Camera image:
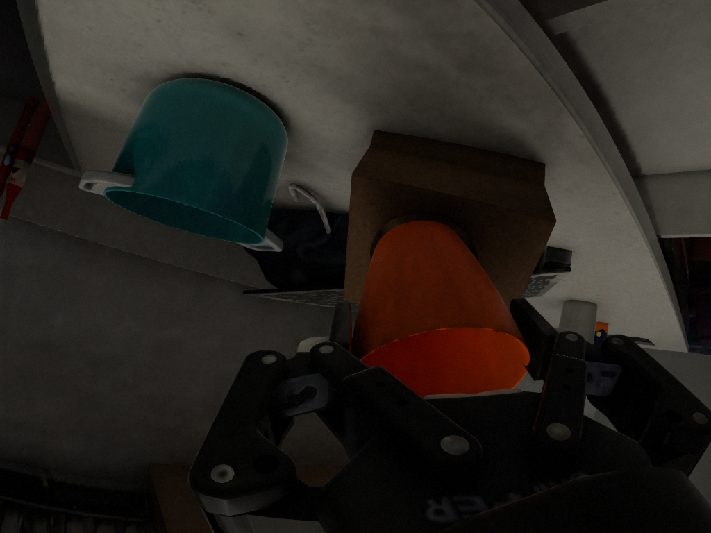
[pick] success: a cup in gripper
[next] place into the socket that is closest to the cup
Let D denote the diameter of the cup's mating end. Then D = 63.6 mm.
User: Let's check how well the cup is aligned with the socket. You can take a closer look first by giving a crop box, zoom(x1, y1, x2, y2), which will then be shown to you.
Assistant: zoom(270, 130, 560, 420)
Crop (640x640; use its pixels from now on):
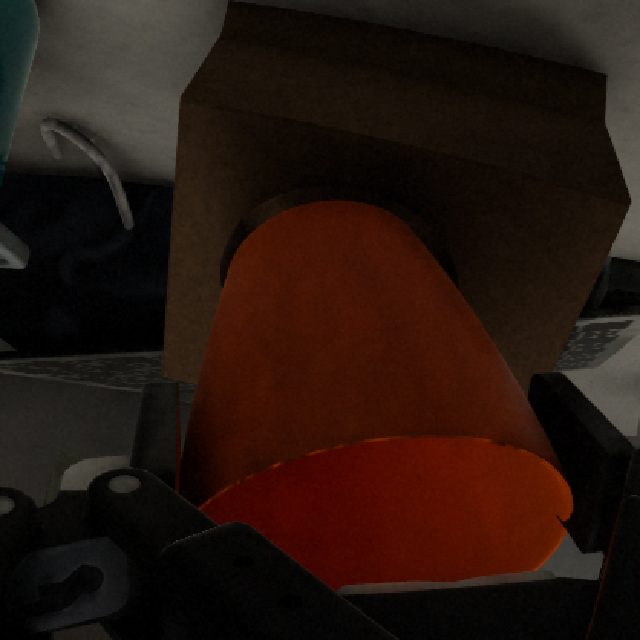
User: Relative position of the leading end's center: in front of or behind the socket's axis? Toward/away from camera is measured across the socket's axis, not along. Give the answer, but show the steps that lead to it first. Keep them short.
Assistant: Leading end at (326, 278), socket at (337, 290)
Gap along the axis ≈ 7.0 mm
Pushed straight in, it lands at (330, 262)
Its miss has a component of 25.8 px toward the viewer
Scale that way ≈ 3.0 px/mm
Offset = 25.8 / 3.0 = 8.6 mm
Answer: In front
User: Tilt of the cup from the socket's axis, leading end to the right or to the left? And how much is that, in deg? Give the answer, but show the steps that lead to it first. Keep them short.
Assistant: Leading end at (326, 278)
50 mm back along its center line: (355, 437)
If it were straight, that would be at (292, 425)
The difference has a component of 63.8 px to the right
At about 4.77 px/mm, that's 63.8 / 4.77 = 13.4 mm
Its back end leans asin(13.4 / 50) = 16° that way, so its leading end points to the left
Answer: 16° left
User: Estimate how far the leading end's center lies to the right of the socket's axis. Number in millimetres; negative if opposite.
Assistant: -3.4
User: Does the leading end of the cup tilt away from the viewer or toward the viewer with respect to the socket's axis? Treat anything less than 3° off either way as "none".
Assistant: none
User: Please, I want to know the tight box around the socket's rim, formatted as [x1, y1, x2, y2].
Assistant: [220, 186, 458, 377]
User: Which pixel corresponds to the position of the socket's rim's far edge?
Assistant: (319, 373)
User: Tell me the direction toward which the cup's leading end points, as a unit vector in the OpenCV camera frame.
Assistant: [0.00, -0.68, 0.73]
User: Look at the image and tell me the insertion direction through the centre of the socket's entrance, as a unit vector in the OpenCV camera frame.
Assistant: [0.26, -0.63, 0.73]
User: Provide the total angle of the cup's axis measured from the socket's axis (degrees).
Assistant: 16
